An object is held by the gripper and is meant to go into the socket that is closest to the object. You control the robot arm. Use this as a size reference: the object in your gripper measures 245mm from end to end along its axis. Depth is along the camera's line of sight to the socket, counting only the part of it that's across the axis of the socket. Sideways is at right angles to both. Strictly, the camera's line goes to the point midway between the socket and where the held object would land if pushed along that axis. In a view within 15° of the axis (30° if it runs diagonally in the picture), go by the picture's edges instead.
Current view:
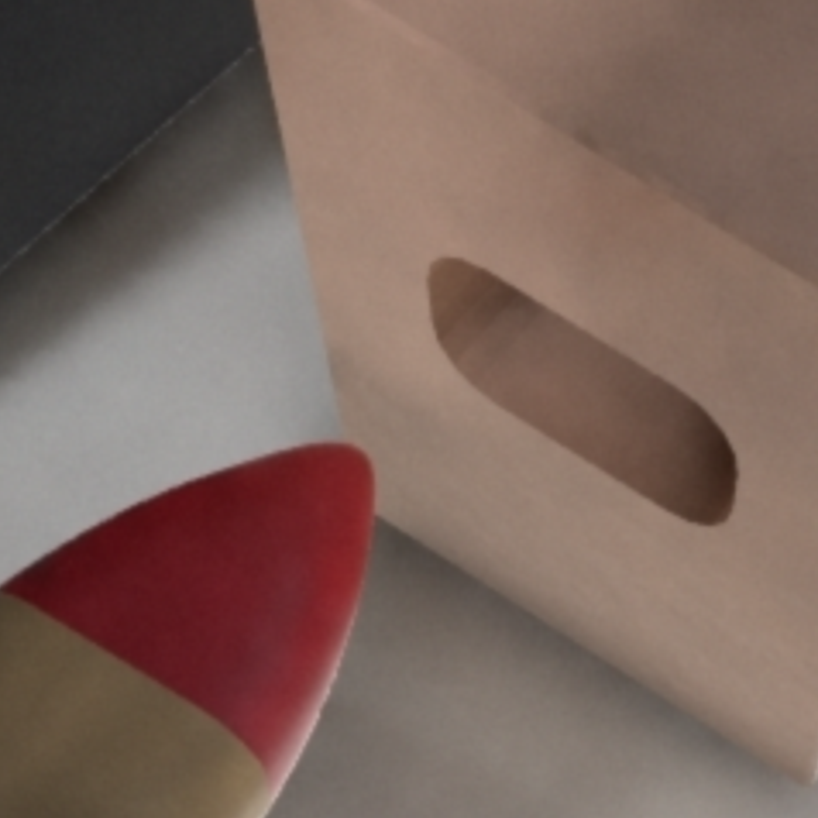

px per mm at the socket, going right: 12.7
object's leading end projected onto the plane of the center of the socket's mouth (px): (487, 313)
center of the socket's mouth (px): (580, 396)
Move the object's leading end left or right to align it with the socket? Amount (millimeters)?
right, 9.7 mm
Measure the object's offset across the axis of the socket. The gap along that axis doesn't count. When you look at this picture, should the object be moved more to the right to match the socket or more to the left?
right
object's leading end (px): (356, 456)
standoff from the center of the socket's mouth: 16.1 mm
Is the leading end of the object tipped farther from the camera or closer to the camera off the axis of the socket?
farther
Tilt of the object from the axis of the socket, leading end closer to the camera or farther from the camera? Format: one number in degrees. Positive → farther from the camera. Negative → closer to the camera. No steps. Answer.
5
